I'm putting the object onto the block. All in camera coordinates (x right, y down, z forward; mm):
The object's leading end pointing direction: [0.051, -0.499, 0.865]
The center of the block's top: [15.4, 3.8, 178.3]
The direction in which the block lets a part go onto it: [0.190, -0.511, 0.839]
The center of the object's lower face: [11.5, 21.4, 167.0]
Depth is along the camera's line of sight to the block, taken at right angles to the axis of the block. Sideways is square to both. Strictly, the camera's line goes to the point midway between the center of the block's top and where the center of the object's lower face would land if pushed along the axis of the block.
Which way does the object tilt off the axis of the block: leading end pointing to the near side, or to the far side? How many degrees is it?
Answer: far side, 2 deg
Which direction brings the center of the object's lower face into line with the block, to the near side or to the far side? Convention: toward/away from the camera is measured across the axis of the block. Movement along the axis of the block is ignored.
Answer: near side
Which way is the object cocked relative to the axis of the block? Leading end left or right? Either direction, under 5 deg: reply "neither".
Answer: left
